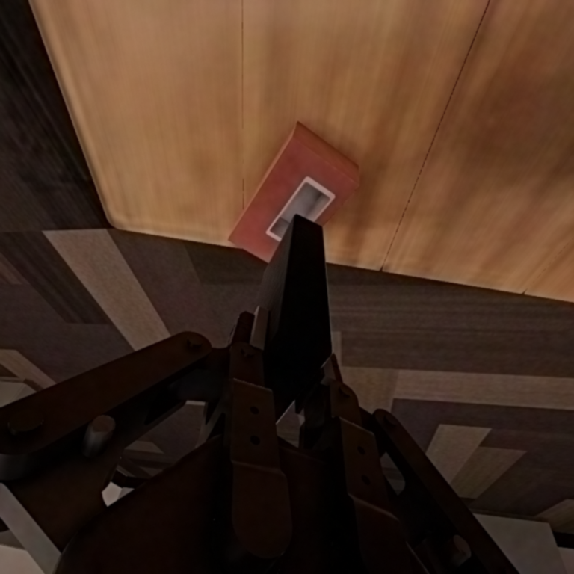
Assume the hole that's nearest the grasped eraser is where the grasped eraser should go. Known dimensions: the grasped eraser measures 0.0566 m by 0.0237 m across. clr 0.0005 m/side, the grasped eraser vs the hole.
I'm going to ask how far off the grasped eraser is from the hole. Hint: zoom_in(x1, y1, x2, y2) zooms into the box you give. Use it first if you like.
zoom_in(160, 100, 510, 450)
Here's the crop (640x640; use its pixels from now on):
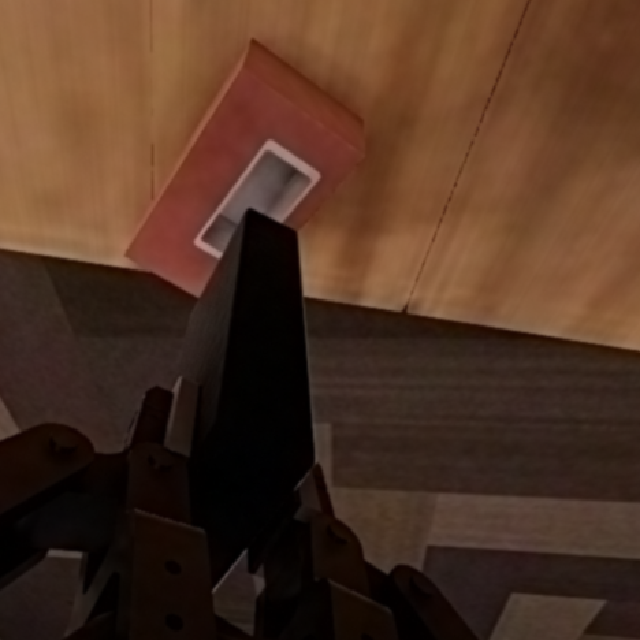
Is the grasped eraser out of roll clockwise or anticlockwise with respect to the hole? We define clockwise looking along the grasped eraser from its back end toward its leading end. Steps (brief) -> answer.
Across its leading end, its midline runs from [217, 262] to [266, 286]
Matched to the hole, that would run from [219, 260] to [265, 289]
So it's rolled about 7° anticlockwise
=> anticlockwise
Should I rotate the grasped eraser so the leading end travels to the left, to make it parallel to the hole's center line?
no
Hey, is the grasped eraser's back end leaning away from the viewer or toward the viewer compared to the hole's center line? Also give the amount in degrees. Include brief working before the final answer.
If it were straight, the grasped eraser would be seen about 38° from end-on
It's seen about 25° from end-on
Its back end leans 38 - 25 = 13° toward the viewer, so its leading end points away from the viewer
=> 13 degrees toward
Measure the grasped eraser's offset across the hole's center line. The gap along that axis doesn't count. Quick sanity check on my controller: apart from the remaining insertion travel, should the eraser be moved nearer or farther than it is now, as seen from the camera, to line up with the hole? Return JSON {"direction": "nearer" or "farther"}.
{"direction": "nearer"}
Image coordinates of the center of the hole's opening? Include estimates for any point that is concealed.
[253, 211]
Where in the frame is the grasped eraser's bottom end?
[242, 274]
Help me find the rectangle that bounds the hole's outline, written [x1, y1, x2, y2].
[199, 148, 313, 264]
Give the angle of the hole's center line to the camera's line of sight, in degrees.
32
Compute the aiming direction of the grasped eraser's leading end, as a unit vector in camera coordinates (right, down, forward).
[0.07, -0.52, 0.85]
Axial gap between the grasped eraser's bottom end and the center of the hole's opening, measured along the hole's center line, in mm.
35.6 mm
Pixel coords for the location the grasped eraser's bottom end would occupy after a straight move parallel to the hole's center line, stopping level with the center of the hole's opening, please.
[251, 228]
